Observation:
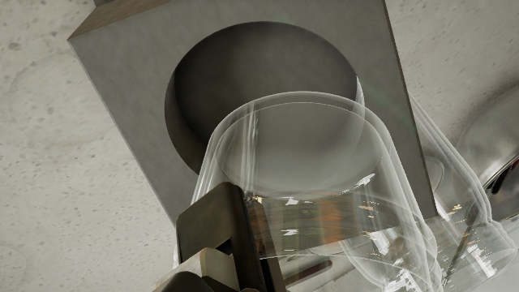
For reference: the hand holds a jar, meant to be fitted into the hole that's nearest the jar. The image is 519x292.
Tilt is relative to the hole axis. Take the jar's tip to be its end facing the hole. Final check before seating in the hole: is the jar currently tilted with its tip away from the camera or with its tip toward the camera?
It is tilted with its tip 20° toward the camera.
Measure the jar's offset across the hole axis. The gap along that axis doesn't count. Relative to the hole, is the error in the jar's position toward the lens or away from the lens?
Away from the lens
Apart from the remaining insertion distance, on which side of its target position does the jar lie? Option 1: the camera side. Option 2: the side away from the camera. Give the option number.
2
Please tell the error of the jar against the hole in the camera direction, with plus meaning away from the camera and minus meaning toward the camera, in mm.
+5.2 mm
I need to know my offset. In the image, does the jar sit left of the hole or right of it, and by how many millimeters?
Right of it, 13.0 mm
